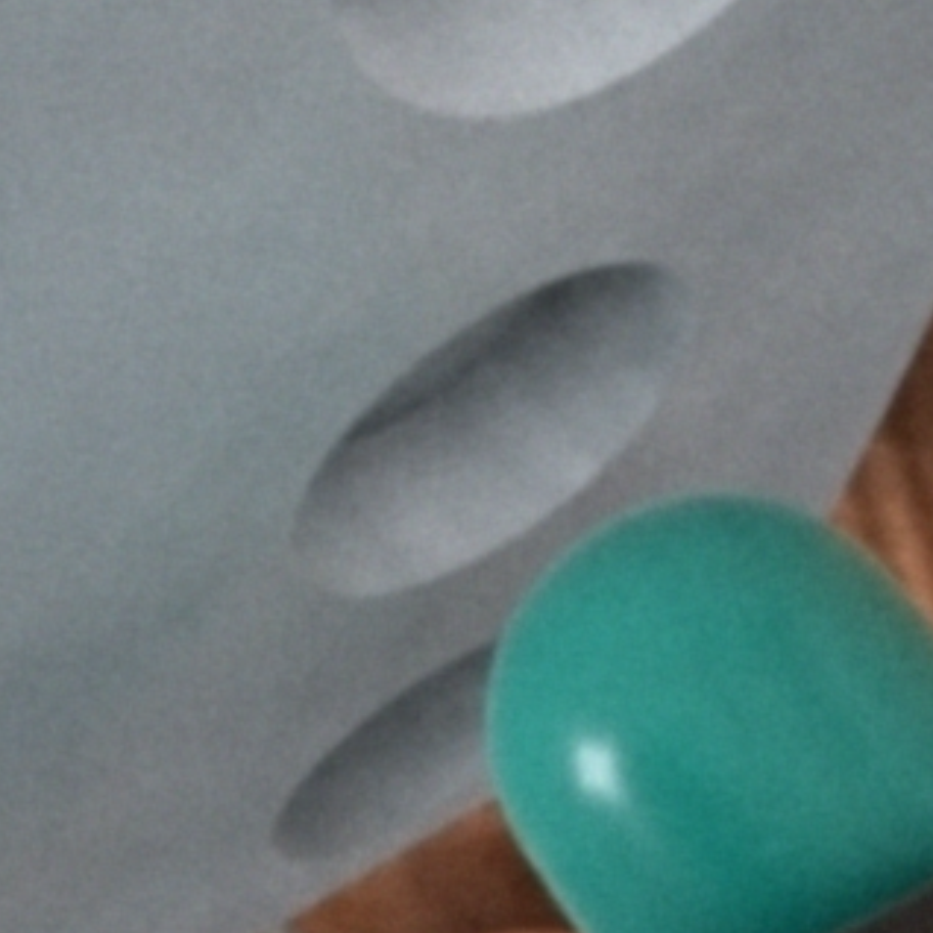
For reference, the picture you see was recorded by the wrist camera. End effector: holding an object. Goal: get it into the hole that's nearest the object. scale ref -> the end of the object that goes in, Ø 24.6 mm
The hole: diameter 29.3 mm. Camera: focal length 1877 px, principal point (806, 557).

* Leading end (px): (579, 542)
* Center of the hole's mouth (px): (503, 437)
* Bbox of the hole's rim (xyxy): [290, 261, 697, 596]
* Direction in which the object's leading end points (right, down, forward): [-0.62, -0.79, 0.01]
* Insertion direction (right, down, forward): [-0.61, -0.74, 0.27]
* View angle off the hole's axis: 66°
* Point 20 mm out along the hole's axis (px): (699, 687)
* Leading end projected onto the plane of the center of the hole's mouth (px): (453, 380)
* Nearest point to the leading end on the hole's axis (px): (620, 586)
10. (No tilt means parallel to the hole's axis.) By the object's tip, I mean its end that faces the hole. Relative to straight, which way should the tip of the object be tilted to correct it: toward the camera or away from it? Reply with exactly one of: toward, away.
away
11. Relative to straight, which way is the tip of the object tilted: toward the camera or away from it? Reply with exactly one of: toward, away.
toward
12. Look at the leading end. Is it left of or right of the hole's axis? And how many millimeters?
Left, 0.3 mm
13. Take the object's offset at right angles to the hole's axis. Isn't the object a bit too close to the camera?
Yes
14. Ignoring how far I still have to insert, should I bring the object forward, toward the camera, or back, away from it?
I should bring it back.
